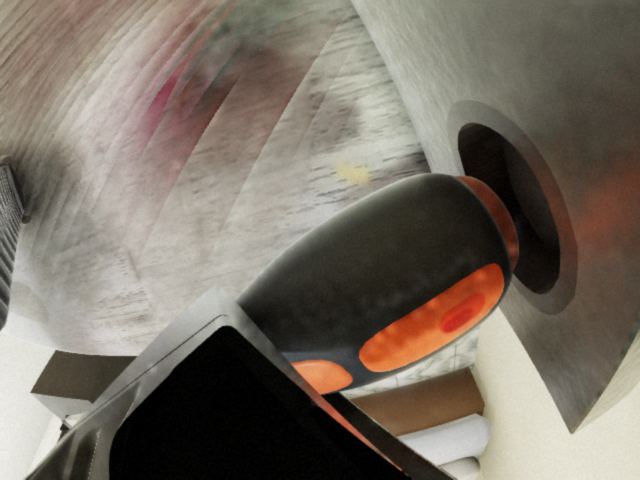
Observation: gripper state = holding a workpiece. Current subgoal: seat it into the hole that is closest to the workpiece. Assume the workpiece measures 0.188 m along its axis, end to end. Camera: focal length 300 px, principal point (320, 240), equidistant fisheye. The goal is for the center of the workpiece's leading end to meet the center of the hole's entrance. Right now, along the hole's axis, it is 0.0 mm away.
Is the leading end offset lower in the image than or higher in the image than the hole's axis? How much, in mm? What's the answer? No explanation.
0.3 mm lower

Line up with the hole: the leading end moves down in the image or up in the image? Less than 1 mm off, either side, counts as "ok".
ok

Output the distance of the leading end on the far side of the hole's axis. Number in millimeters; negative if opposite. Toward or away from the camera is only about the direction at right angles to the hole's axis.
0.7

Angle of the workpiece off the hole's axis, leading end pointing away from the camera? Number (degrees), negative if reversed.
-1

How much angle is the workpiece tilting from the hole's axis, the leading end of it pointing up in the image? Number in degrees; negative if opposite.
5
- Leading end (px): (503, 212)
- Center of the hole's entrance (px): (503, 209)
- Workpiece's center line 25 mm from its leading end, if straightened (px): (386, 269)
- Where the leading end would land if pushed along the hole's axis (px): (503, 212)
